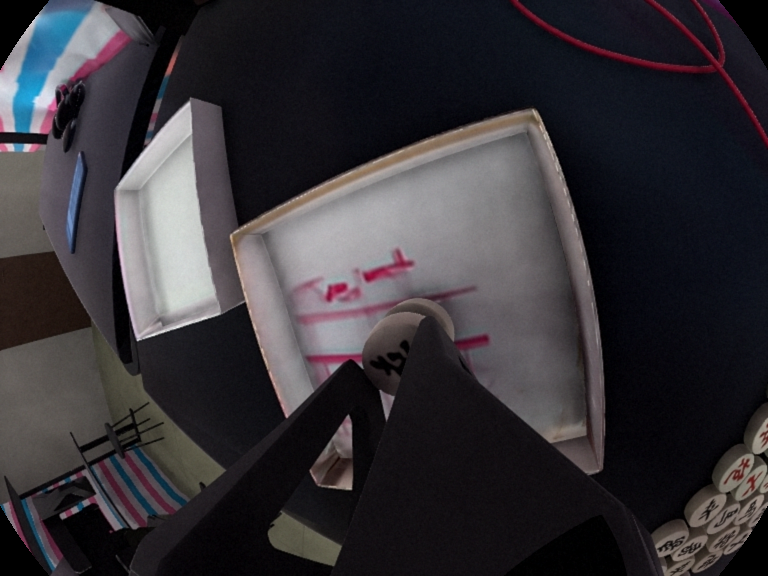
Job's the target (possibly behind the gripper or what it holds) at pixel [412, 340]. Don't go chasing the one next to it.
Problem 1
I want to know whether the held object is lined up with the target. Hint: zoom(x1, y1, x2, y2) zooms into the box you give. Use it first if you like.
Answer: zoom(350, 270, 490, 410)
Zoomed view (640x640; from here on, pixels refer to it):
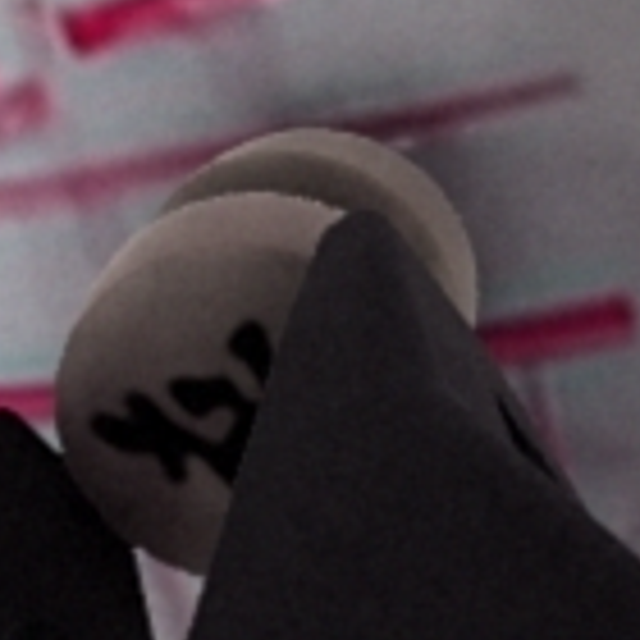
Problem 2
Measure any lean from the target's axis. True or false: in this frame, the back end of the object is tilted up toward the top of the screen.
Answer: False
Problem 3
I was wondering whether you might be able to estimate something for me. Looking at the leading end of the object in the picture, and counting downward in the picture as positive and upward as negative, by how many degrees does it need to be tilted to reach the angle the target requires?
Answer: +7°
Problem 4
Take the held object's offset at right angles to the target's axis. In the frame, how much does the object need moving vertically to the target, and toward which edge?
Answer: 1.1 mm, toward the top edge
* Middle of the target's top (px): (286, 321)
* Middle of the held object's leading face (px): (262, 359)
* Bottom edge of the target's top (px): (281, 479)
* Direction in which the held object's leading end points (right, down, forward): [0.18, -0.27, 0.95]
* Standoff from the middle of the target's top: 5.6 mm
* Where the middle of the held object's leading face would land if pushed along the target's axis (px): (284, 335)
